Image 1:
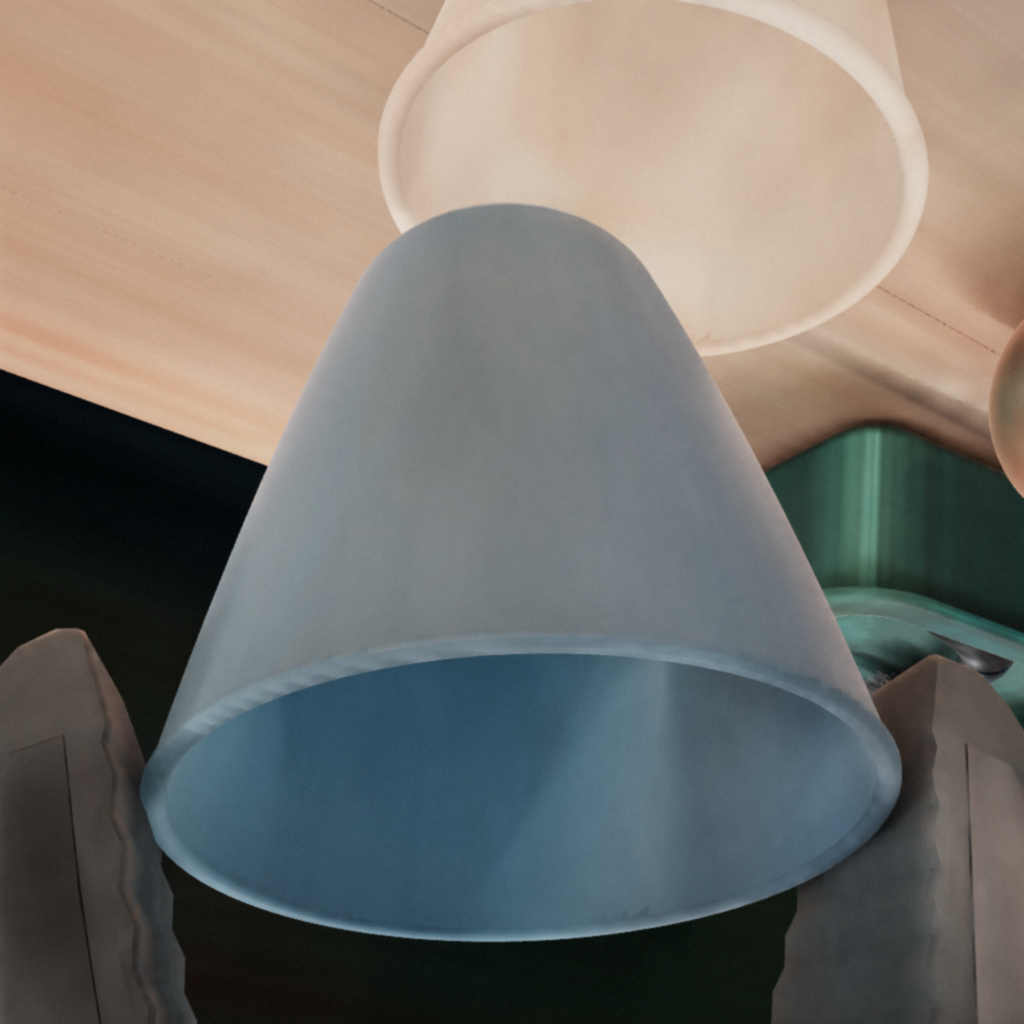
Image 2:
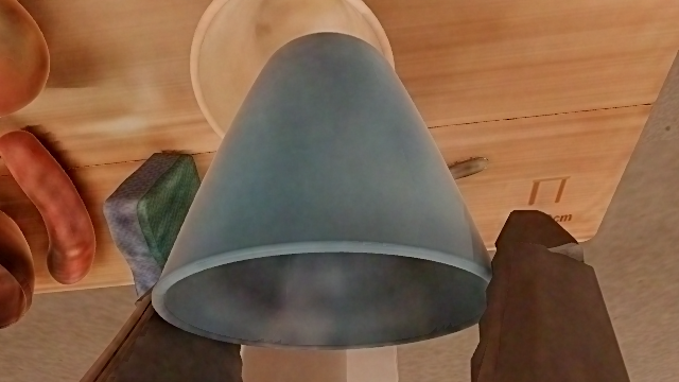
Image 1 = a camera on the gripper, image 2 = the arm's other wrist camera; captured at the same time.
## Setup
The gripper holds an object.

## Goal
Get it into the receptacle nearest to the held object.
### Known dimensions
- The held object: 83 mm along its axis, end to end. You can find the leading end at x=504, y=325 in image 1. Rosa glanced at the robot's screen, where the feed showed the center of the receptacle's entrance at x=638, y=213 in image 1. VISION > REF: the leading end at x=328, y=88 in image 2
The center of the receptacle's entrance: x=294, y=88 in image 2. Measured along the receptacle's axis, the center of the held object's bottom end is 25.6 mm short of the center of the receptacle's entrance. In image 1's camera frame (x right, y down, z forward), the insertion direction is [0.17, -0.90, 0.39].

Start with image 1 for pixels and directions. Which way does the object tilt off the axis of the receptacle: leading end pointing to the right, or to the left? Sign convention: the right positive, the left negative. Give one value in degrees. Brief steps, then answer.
Leading end at x=504, y=325
50 mm back along its center line: x=513, y=588
If it were straight, that would be at x=444, y=624
The difference has a component of 64.8 px to the right
At about 7.43 px/mm, that's 64.8 / 7.43 = 8.7 mm
Its tail end leans asin(8.7 / 50) = 10° that way, so its leading end points to the left
Answer: -10
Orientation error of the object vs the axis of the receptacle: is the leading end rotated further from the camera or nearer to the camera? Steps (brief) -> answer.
If it were straight, the object would be seen about 57° from end-on
It's seen about 42° from end-on
Its tail end leans 57 - 42 = 15° nearer to the camera, so its leading end points further from the camera
Answer: further
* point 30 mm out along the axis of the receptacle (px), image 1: x=615, y=366
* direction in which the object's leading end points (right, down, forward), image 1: [-0.03, -0.79, 0.61]
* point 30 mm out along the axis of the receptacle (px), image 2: x=289, y=120
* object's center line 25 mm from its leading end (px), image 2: x=329, y=140
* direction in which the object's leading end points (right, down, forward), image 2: [-0.02, -0.83, 0.55]
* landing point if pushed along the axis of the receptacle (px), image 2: x=328, y=64
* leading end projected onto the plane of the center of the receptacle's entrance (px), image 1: x=530, y=198
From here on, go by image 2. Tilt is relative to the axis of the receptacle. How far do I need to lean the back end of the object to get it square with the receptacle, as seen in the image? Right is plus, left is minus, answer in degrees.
-2°
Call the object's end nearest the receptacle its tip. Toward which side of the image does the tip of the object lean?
Left
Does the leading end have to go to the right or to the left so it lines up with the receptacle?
left
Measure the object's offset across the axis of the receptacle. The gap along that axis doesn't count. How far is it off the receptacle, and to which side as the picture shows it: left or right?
13.6 mm to the right
